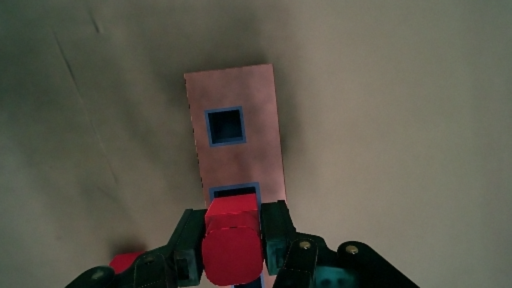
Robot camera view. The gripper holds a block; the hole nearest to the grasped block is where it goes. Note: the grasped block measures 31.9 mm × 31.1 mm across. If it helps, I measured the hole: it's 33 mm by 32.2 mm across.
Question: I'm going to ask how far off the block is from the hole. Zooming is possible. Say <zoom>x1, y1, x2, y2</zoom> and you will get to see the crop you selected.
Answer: <zoom>150, 120, 310, 280</zoom>
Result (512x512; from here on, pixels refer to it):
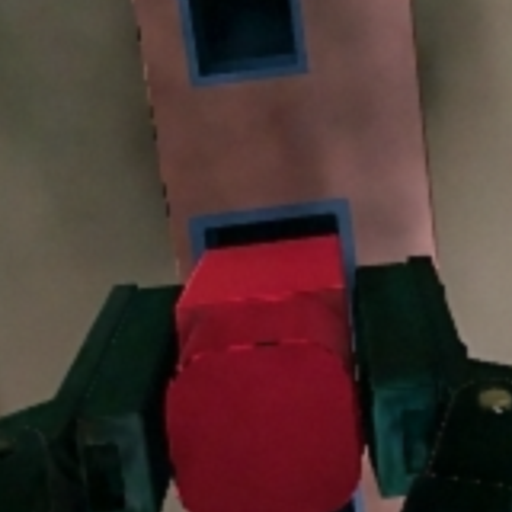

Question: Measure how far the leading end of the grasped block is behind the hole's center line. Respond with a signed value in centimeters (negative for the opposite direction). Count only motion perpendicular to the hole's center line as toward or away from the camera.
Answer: 0.03

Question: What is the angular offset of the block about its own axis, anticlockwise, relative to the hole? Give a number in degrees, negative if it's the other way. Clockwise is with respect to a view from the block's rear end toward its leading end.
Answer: 0

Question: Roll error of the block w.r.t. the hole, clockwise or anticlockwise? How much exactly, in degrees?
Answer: 0 deg

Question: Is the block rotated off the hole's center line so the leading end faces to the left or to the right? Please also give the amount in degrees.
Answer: 1 deg right

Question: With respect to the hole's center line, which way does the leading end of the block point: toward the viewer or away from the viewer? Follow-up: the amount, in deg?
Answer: 8 deg away

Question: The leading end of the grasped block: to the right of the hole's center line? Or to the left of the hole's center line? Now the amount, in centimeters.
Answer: 0.08 cm right
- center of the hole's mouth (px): [278, 284]
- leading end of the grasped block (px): [280, 310]
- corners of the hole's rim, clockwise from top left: [202, 228], [336, 212], [351, 337], [222, 354]
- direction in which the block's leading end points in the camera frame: [-0.03, -0.04, 1.00]
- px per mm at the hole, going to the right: 4.1
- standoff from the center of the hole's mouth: 1.31 cm
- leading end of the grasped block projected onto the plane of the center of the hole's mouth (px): [281, 285]
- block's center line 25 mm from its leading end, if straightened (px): [275, 370]
